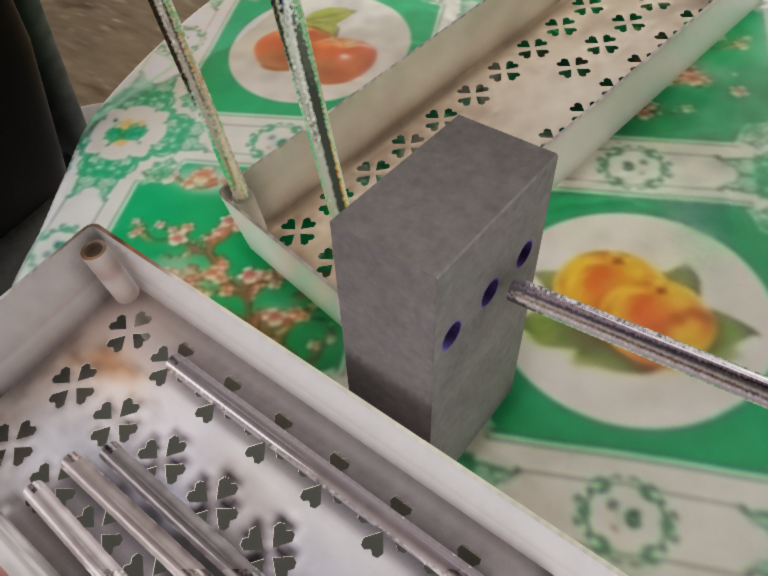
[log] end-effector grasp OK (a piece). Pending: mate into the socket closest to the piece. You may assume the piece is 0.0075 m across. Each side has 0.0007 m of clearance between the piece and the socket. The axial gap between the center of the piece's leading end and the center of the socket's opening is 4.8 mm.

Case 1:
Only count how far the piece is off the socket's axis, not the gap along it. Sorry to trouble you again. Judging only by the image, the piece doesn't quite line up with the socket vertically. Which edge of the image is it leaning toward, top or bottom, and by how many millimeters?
Top, 4 mm
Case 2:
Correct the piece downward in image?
Yes
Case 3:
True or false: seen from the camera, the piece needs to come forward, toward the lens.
True
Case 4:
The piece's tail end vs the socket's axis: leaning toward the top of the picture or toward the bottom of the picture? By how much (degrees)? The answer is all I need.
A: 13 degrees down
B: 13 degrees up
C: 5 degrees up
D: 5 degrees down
C
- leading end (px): (512, 288)
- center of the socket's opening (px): (489, 292)
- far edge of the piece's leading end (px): (515, 290)
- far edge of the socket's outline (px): (494, 294)
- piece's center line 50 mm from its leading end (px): (684, 358)
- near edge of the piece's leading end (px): (509, 287)
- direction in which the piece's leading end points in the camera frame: [-0.82, -0.37, 0.44]
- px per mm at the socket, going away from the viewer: 1.0
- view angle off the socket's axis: 73 degrees
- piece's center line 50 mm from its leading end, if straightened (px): (678, 372)
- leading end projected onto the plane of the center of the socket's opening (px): (498, 281)
